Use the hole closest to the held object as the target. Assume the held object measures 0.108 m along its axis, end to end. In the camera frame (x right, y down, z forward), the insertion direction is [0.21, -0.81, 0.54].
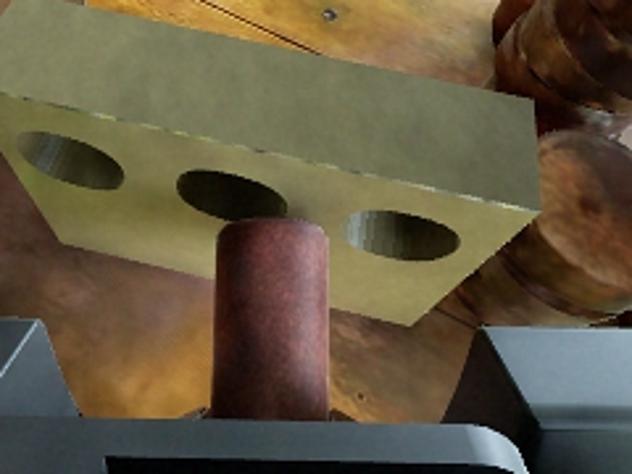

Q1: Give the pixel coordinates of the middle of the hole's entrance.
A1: (231, 199)

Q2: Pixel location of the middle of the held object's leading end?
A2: (271, 225)

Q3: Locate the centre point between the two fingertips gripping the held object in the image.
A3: (266, 421)

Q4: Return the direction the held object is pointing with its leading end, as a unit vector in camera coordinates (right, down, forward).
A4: [0.02, -0.93, 0.36]

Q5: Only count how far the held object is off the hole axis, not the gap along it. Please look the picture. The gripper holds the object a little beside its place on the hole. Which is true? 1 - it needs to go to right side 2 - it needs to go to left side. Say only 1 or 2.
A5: 2

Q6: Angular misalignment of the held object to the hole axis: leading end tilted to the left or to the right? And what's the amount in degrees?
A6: 13 deg left

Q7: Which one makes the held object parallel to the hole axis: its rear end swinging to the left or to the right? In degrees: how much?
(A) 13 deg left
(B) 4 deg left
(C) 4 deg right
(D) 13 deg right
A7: A

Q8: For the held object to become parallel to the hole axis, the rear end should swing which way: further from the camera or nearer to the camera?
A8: nearer

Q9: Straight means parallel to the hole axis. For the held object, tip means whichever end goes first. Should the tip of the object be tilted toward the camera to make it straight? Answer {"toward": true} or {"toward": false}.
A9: {"toward": false}

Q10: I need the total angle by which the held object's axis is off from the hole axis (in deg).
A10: 17
